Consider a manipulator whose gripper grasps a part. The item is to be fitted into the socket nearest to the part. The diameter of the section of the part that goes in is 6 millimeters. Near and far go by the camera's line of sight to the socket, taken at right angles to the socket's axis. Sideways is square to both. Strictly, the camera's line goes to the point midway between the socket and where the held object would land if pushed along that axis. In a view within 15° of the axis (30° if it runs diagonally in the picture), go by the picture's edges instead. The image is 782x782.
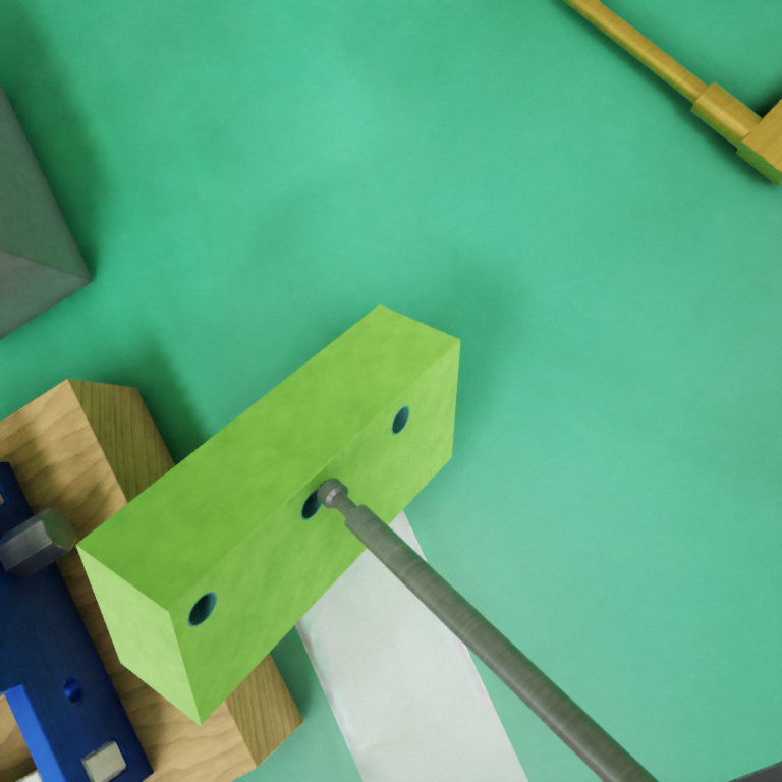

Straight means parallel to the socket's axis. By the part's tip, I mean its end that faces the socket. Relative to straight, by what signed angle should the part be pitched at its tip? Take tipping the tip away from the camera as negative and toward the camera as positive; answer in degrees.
+8°
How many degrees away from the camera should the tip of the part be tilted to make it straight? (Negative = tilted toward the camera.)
-8°
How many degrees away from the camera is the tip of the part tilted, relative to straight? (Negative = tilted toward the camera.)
8°
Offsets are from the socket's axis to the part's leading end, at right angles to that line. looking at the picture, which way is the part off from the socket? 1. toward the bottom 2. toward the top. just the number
2
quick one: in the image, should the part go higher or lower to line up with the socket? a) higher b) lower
b
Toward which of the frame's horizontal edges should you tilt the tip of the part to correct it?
Toward the bottom edge
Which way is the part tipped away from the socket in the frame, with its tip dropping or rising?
rising
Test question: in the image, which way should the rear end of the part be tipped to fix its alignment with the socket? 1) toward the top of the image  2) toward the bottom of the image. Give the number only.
1
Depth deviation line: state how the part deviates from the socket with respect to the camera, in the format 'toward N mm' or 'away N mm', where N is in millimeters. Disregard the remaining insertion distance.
toward 2.4 mm
